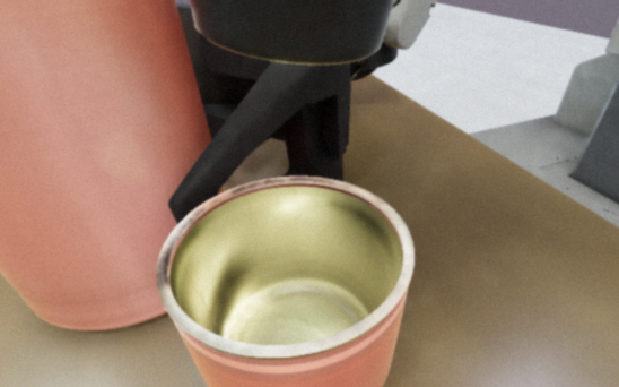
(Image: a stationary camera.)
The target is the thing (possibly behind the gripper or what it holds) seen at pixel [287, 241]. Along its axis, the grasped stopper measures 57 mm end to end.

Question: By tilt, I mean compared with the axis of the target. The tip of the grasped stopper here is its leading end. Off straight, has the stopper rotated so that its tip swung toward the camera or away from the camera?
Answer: Away from the camera
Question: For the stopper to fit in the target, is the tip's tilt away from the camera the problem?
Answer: Yes
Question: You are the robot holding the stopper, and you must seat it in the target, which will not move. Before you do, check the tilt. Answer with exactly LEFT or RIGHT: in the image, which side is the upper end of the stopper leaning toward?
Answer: RIGHT
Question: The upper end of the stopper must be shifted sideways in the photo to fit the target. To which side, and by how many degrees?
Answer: Left, 7°
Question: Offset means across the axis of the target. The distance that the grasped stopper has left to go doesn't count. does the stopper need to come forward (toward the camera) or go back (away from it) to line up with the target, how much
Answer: forward, 2 mm
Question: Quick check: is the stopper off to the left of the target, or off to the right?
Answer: It's off to the right.
